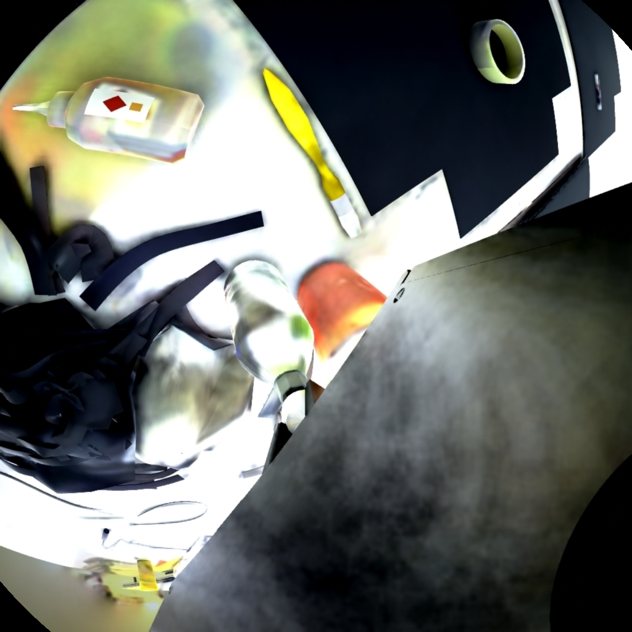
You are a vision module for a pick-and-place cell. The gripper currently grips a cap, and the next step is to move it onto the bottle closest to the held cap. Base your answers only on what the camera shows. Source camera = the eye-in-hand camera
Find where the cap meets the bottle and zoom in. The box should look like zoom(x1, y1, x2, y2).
zoom(260, 340, 360, 440)
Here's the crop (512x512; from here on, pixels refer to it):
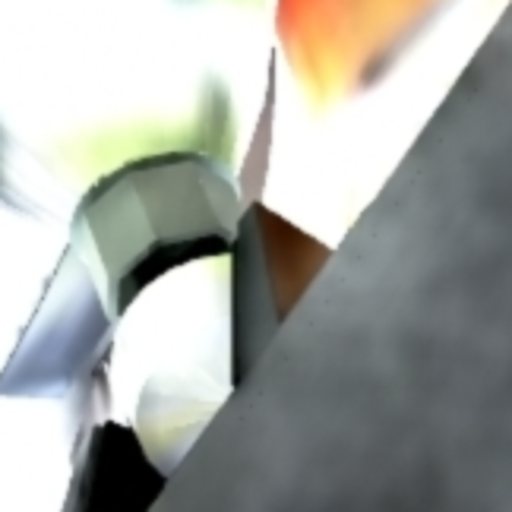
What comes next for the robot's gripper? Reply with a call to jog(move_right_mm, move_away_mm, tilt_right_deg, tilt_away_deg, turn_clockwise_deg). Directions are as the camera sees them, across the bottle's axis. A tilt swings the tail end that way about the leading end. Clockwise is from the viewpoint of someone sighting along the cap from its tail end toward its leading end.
jog(-0.5, 0.2, -1, 22, 0)
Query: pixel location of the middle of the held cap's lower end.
[213, 341]
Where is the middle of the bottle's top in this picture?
[185, 284]
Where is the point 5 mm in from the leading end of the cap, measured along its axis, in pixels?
[223, 360]
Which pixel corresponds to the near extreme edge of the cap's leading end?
[177, 260]
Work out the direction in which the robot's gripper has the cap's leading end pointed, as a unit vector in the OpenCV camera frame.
[-0.29, -0.22, 0.93]
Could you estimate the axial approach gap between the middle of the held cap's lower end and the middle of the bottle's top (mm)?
10.8 mm
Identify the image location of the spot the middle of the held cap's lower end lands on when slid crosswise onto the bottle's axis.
[211, 343]
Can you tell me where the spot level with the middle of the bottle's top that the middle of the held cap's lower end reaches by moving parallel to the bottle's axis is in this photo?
[188, 282]
